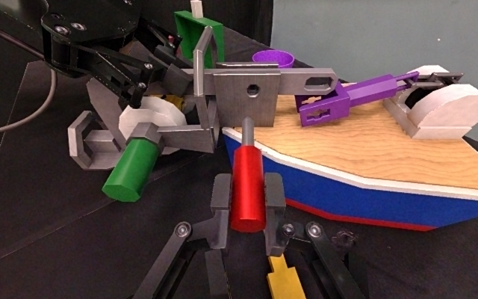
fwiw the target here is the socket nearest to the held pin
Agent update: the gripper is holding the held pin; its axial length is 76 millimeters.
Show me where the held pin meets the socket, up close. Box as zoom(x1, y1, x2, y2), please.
zoom(190, 70, 290, 170)
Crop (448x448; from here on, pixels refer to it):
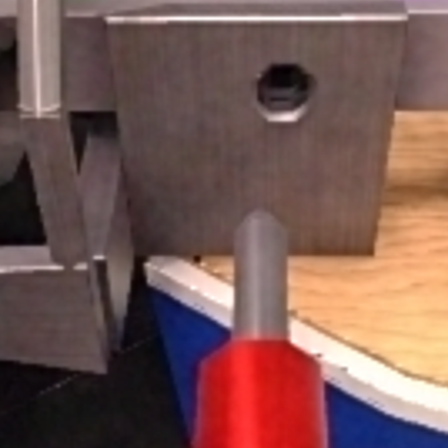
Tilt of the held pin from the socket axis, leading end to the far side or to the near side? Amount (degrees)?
Near side, 1 degree
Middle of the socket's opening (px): [284, 92]
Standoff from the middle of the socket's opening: 26.1 mm
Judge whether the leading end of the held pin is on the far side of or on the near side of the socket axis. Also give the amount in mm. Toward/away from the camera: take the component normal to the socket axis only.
Far side, 7.2 mm
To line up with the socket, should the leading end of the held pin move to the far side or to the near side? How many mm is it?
Near side, 7.2 mm
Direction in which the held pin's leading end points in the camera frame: [0.03, -0.74, 0.67]
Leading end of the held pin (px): [260, 220]
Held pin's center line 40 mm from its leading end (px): [260, 417]
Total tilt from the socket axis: 1 degree
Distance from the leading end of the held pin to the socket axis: 8.4 mm
